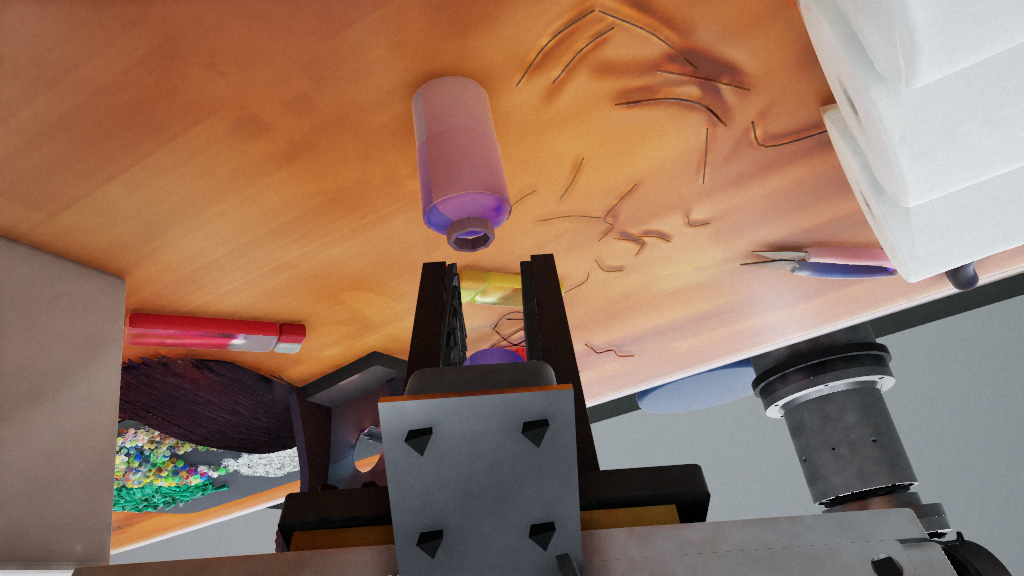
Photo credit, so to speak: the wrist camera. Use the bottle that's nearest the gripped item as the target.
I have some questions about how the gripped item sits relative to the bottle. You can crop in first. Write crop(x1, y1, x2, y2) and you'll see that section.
crop(390, 210, 630, 450)
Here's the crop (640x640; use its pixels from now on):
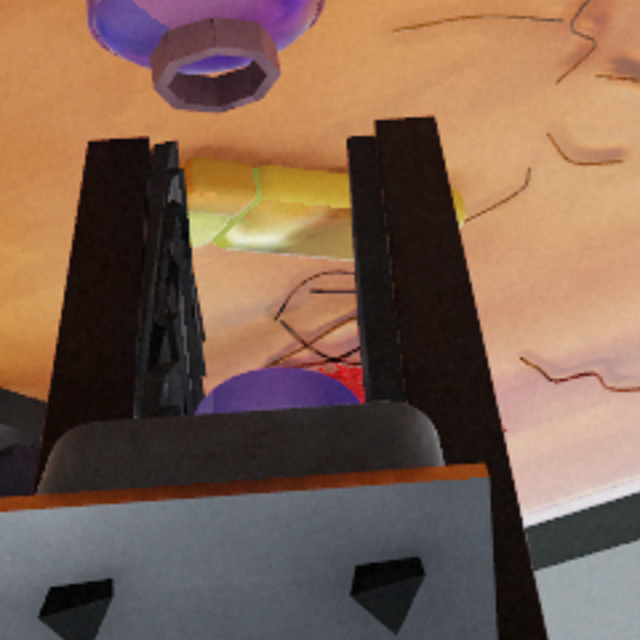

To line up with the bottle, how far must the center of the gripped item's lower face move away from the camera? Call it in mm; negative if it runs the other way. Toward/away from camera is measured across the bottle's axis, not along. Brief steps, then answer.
Leading end at (279, 420), bottle at (217, 81)
Gap along the axis ≈ 35.9 mm
Pushed straight on, it lands at (233, 117)
Its miss has a component of 37.8 px away from the camera
Scale that way ≈ 4.68 px/mm
Offset = 37.8 / 4.68 = 8.1 mm
So: -8.1

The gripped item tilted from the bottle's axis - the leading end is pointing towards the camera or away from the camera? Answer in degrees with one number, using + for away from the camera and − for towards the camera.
27

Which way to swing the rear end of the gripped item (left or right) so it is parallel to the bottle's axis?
right

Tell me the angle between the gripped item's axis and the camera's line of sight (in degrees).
43°

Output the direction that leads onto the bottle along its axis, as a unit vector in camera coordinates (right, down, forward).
[-0.15, -0.88, 0.45]

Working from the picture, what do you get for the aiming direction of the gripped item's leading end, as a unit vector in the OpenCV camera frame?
[-0.04, -0.59, 0.80]
